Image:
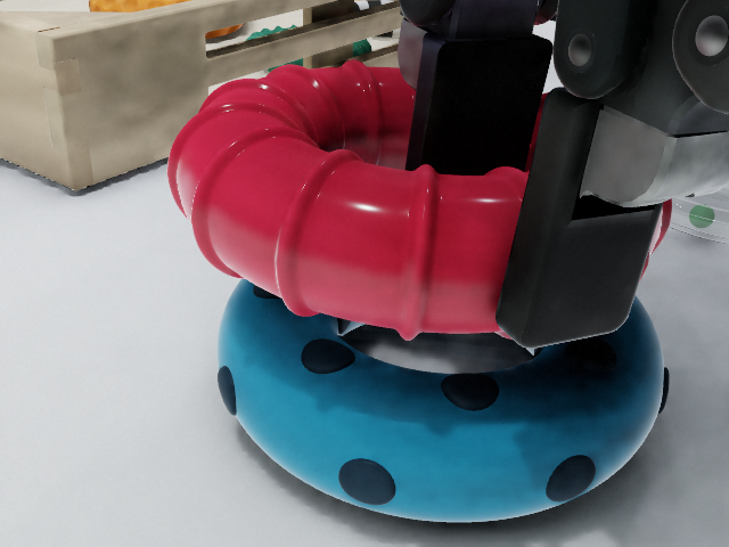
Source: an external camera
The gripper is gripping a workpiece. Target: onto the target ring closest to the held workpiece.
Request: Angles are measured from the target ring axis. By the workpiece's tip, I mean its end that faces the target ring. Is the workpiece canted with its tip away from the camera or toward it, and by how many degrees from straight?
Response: Tip toward the camera, 2°
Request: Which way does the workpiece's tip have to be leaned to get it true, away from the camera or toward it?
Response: Away
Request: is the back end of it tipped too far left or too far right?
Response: right
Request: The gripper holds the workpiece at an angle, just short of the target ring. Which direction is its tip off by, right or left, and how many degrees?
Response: Left, 3 degrees
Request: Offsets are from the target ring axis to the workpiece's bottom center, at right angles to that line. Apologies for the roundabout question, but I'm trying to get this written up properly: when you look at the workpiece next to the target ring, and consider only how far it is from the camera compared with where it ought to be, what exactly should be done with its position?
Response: Move it farther from the camera
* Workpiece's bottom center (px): [409, 242]
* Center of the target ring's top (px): [442, 282]
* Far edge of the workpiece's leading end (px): [417, 174]
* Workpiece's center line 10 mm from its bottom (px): [415, 198]
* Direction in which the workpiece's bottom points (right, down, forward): [-0.09, 0.88, 0.46]
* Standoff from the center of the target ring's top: 10 mm
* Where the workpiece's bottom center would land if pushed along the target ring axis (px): [406, 283]
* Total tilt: 4°
